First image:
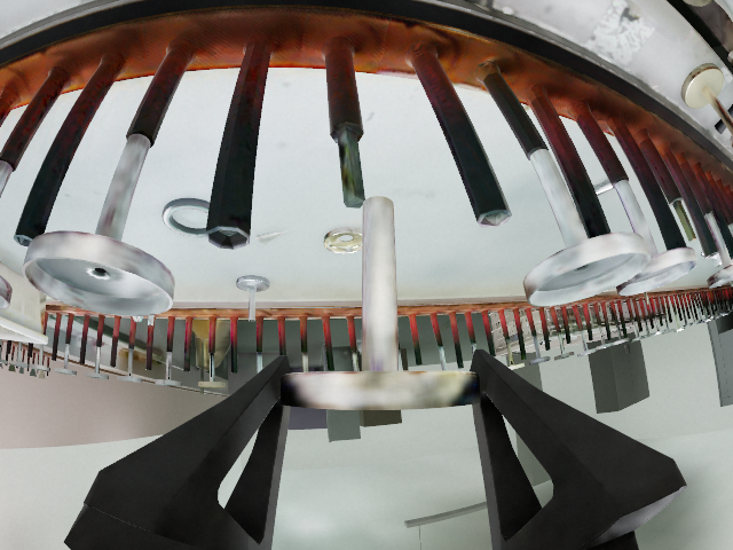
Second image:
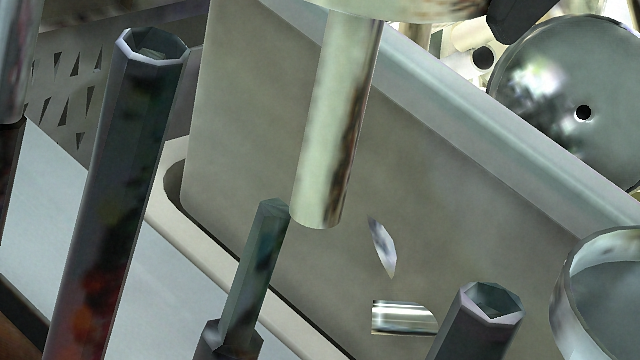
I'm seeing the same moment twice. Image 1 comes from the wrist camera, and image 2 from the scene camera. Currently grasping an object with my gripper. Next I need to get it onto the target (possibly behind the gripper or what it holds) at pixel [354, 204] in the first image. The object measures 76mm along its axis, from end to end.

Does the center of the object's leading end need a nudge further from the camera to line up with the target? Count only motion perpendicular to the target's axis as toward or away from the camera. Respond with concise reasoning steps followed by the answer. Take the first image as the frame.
The first image: leading end at (378, 204), target at (354, 204)
The second image: leading end at (314, 214), target at (276, 206)
Let g be the gap along the axis, d the offset away from the first image's camera, and s the offset to the right in the first image
s ≈ 9.3 mm
In the first image it looks 1.0 mm out along the axis: 0.83 g + 0.56 d - 0.02 s = 1.0
In the second image it looks 0.9 mm out along the axis: 0.84 g - 0.5 d - 0.22 s = 0.9
Solving: g = 2.5 mm, d = -1.6 mm
Answer: Yes

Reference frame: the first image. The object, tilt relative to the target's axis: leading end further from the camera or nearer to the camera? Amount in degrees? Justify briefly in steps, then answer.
Leading end at (378, 204)
50 mm back along its center line: (379, 329)
If it were straight, that would be at (391, 328)
The difference has a component of 0.4 px further from the camera
At about 0.61 px/mm, that's 0.4 / 0.61 = 0.7 mm
Its back end leans asin(0.7 / 50) = 1° that way, so its leading end points nearer to the camera
Answer: 1° nearer

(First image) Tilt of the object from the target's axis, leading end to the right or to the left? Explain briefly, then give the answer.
Leading end at (378, 204)
50 mm back along its center line: (379, 329)
If it were straight, that would be at (391, 328)
The difference has a component of 11.9 px to the left
At about 2.92 px/mm, that's 11.9 / 2.92 = 4.1 mm
Its back end leans asin(4.1 / 50) = 5° that way, so its leading end points to the right
Answer: Right

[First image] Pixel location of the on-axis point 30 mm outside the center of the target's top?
(359, 272)

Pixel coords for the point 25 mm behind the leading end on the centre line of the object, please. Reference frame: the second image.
(334, 122)

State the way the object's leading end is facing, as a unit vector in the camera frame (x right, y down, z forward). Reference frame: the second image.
[-0.18, 0.84, 0.51]

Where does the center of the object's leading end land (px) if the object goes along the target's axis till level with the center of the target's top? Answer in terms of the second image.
(312, 222)

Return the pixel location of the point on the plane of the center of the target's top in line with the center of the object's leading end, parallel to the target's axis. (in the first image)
(377, 199)
